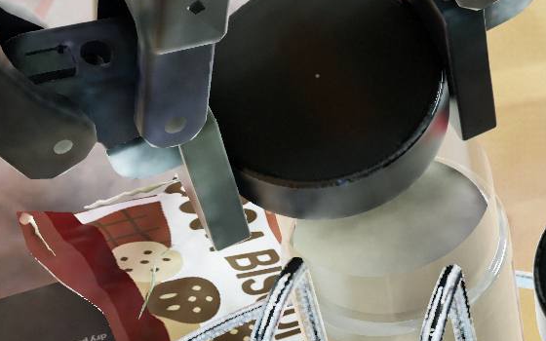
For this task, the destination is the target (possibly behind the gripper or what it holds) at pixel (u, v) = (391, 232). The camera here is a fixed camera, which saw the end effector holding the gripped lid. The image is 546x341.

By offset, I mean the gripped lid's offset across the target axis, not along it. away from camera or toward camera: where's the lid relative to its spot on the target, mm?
away from camera, 12 mm
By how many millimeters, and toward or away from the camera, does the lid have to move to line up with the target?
12 mm toward the camera.
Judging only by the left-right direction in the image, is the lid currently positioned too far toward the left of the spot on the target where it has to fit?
Yes
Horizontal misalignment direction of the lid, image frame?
left
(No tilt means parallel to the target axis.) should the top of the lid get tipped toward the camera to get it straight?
no
